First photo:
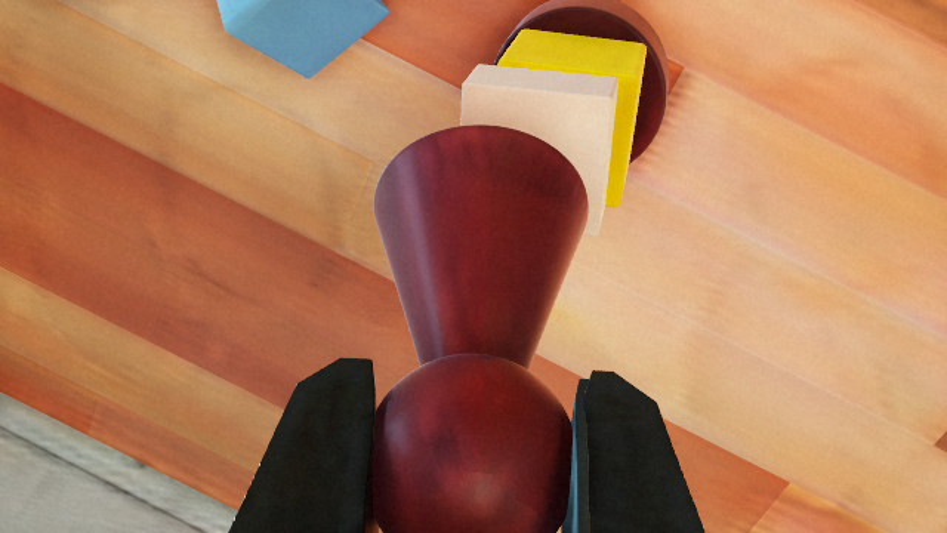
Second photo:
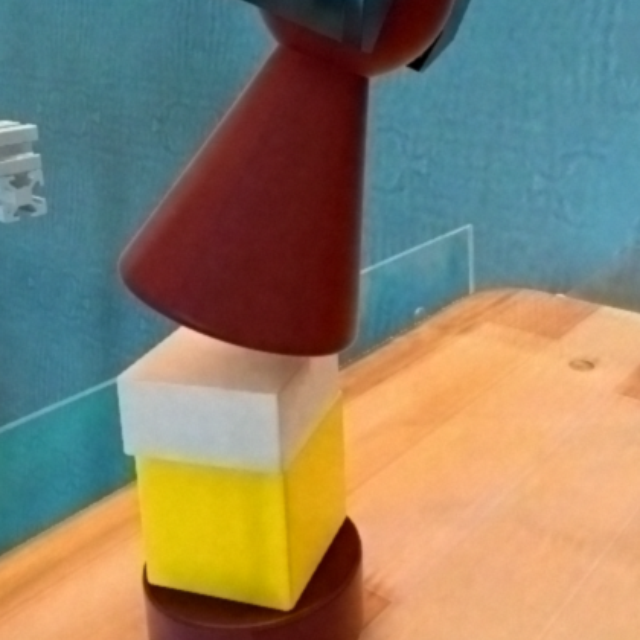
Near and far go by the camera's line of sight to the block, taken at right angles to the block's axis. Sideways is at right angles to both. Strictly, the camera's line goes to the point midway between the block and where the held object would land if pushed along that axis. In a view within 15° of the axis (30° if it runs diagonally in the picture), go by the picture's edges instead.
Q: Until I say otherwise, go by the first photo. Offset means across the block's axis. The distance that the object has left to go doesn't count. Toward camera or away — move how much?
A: 7.5 mm toward the camera.
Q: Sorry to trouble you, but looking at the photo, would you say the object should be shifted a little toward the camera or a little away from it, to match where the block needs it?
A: toward
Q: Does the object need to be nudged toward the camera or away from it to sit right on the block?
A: Toward it
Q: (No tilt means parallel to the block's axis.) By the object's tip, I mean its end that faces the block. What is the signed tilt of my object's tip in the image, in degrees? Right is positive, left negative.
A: -17°
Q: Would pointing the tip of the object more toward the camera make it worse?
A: Yes
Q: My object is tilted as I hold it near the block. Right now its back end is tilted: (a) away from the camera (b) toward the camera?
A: a
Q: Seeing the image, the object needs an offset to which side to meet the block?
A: The right
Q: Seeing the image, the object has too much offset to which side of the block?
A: The left
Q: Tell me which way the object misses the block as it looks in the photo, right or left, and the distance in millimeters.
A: Left, 4.8 millimeters
